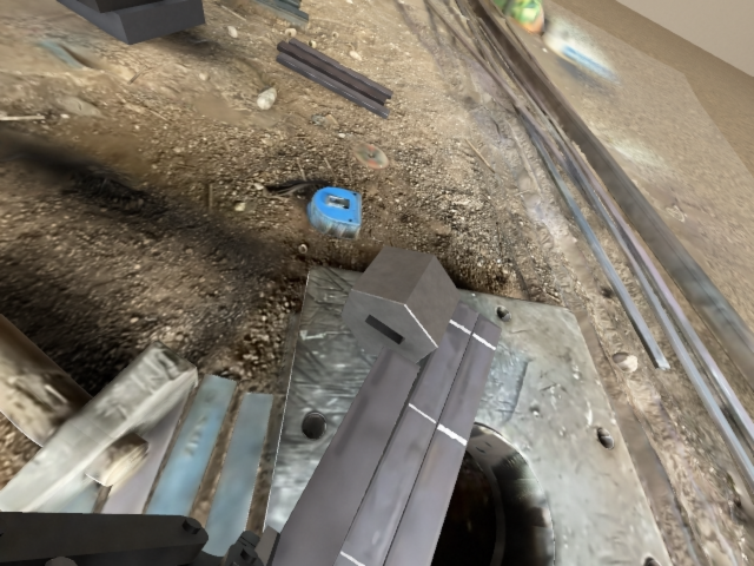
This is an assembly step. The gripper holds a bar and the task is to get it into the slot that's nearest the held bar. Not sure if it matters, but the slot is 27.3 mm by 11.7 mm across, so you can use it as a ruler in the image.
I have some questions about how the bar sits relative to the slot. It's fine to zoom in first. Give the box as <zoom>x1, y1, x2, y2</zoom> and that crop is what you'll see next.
<zoom>300, 270, 530, 500</zoom>
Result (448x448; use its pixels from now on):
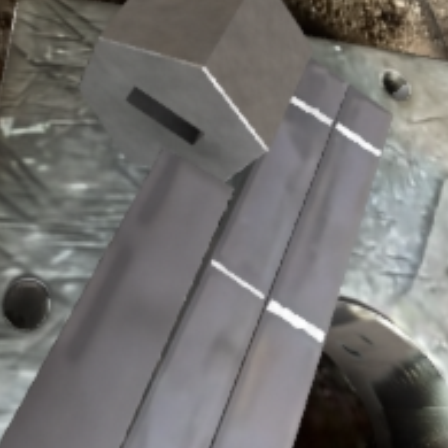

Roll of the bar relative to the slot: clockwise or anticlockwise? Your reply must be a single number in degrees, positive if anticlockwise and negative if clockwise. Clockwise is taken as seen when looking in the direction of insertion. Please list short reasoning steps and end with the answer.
Across its leading end, its midline runs from (160,152) to (230,192)
Matched to the slot, that would run from (161,150) to (228,193)
So it's rolled about 7° anticlockwise
Final answer: 7

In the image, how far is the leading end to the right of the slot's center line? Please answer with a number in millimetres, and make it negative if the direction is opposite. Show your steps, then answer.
Leading end at (194,171), slot at (164,116)
Gap along the axis ≈ 11.7 mm
Pushed straight in, it lands at (210,142)
Its miss has a component of 53.3 px to the right
Scale that way ≈ 3.12 px/mm
Offset = 53.3 / 3.12 = 17.1 mm
Final answer: 17.1

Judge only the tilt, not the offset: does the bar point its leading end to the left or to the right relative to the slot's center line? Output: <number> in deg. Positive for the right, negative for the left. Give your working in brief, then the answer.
Leading end at (194,171)
50 mm back along its center line: (116,330)
If it were straight, that would be at (112,328)
The difference has a component of 4.6 px to the right
At about 3.95 px/mm, that's 4.6 / 3.95 = 1.2 mm
Its rear end leans asin(1.2 / 50) = 1° that way, so its leading end points to the left
Final answer: -1

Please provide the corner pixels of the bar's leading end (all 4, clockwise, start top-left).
(163,146), (234,187), (226,197), (157,157)

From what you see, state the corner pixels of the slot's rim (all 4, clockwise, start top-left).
(134,85), (205,133), (192,145), (125,100)

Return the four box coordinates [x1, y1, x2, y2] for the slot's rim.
[125, 85, 205, 145]

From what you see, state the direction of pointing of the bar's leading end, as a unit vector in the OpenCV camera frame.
[0.45, -0.67, 0.59]

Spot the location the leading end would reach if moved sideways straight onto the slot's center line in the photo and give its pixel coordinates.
(147,144)
